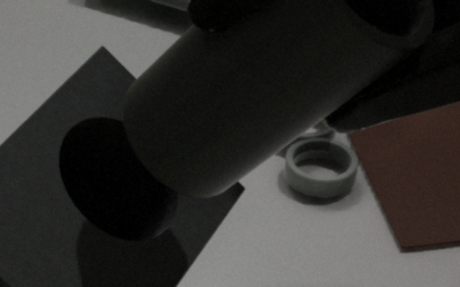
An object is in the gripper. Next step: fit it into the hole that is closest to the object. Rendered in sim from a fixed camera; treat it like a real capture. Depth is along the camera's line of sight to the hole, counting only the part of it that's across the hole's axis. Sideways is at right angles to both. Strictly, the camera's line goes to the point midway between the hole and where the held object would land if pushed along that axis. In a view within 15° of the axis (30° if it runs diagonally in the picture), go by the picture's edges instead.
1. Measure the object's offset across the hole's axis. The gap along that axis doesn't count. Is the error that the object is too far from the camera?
No

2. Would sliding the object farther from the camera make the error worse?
No

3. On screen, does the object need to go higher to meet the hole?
Yes

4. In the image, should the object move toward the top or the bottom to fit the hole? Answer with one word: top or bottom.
top
